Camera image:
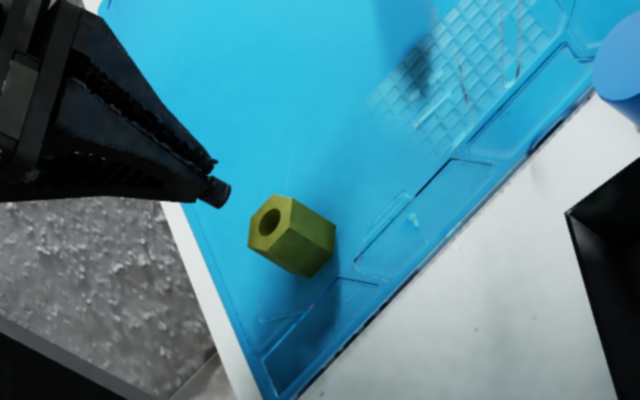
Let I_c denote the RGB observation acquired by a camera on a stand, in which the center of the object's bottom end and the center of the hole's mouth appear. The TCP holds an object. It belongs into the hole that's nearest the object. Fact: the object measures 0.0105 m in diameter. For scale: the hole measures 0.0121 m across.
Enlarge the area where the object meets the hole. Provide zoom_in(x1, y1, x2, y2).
zoom_in(180, 150, 320, 290)
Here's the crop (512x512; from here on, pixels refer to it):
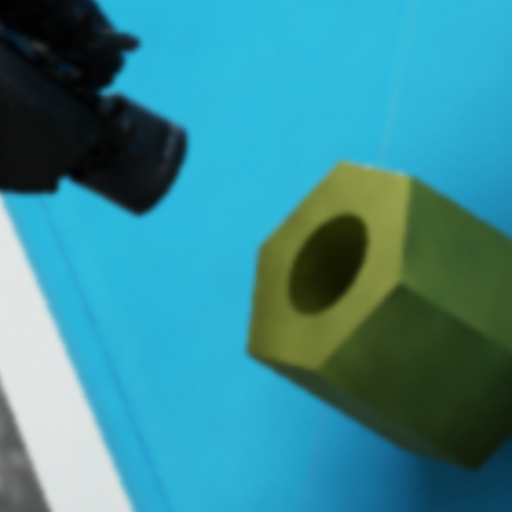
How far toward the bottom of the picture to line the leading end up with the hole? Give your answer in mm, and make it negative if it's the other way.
-1.0
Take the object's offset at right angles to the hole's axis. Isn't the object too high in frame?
No
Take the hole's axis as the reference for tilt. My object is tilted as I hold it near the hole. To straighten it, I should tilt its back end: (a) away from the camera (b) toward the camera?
b
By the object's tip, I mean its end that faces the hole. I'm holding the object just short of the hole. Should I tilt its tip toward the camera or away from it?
Away from the camera.
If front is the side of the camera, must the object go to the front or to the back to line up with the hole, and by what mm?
To the back, 5.4 mm.
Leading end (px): (158, 171)
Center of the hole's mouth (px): (327, 264)
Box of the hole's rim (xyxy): [287, 213, 368, 315]
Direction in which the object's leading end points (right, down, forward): [0.80, 0.44, 0.42]
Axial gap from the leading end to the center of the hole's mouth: 27.9 mm
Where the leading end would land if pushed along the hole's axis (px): (347, 287)
